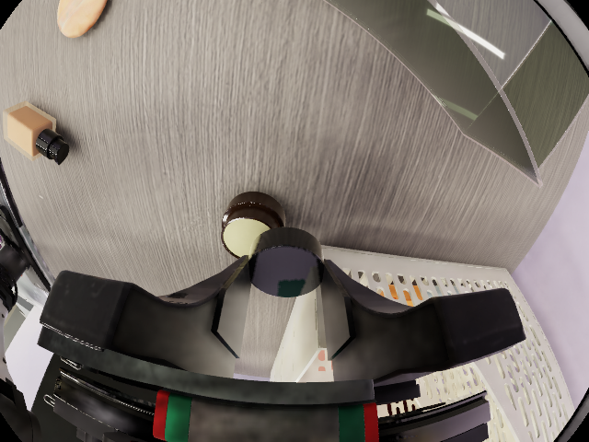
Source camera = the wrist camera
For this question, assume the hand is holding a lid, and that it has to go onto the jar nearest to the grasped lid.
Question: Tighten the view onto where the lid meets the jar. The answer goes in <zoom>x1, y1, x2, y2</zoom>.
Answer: <zoom>200, 120, 440, 360</zoom>
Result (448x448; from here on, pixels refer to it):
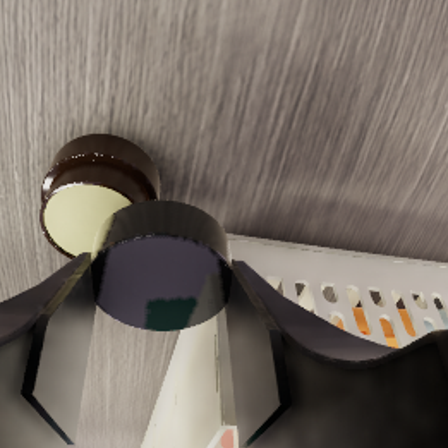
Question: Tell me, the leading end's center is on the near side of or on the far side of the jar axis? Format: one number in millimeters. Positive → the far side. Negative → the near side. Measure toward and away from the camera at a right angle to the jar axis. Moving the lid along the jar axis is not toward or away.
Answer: -5.7
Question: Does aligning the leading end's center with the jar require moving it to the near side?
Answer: no
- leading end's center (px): x=161, y=253
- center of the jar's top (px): x=92, y=227
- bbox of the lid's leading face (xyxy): [94, 199, 229, 297]
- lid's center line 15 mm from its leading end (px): x=160, y=287
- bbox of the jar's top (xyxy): [38, 181, 148, 266]
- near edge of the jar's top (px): x=97, y=181
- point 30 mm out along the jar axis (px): x=77, y=289
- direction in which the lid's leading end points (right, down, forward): [0.00, -0.59, 0.81]
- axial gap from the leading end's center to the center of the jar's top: 13.5 mm
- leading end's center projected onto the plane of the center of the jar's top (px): x=163, y=226
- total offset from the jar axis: 25.5 mm
